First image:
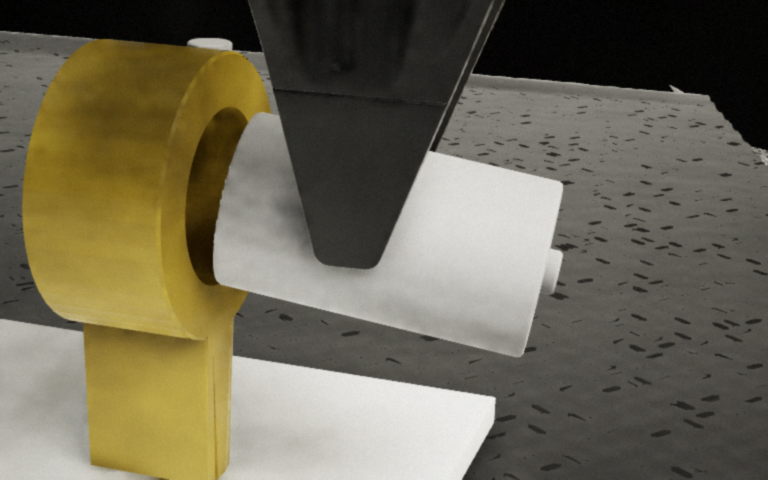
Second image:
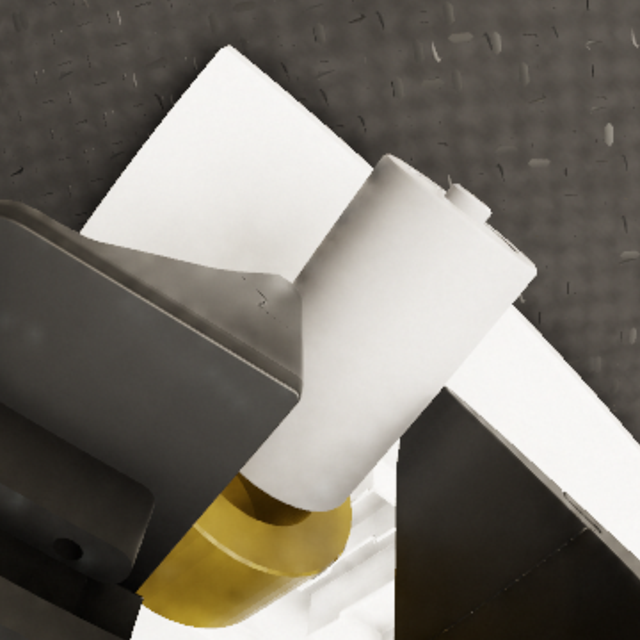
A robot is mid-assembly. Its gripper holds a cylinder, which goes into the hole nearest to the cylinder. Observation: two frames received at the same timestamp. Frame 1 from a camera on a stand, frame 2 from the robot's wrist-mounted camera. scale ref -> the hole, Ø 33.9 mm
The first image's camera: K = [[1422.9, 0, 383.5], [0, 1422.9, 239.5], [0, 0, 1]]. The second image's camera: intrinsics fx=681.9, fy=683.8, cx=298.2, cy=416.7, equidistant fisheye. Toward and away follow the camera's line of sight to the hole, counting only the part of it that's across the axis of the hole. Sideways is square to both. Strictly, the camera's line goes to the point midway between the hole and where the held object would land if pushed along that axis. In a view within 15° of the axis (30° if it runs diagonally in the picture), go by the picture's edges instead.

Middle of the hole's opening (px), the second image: x=255, y=450
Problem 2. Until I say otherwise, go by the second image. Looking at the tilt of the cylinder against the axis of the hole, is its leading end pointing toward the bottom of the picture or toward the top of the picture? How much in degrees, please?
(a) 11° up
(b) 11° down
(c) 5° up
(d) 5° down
b
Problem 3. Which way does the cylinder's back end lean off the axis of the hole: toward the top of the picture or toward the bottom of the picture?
Up
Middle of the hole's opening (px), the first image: x=222, y=196
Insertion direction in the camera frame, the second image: [-0.65, 0.56, 0.51]
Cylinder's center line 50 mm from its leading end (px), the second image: x=434, y=247
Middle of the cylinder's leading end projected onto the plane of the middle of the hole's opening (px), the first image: x=217, y=194
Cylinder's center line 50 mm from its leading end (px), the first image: x=497, y=259
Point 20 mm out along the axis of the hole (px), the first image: x=322, y=209
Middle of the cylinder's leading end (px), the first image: x=236, y=197
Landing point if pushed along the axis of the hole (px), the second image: x=264, y=462
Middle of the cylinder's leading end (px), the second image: x=277, y=451
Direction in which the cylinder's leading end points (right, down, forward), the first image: [-0.97, -0.23, 0.09]
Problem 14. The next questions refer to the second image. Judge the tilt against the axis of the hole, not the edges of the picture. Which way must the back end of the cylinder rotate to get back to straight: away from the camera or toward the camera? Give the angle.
Toward the camera, 5°
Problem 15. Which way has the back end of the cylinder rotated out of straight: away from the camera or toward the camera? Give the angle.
Away from the camera, 5°
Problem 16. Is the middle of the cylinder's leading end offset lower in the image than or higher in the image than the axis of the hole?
Lower
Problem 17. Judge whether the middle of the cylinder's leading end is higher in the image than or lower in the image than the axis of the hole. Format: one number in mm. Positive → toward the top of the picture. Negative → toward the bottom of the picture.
-2.9
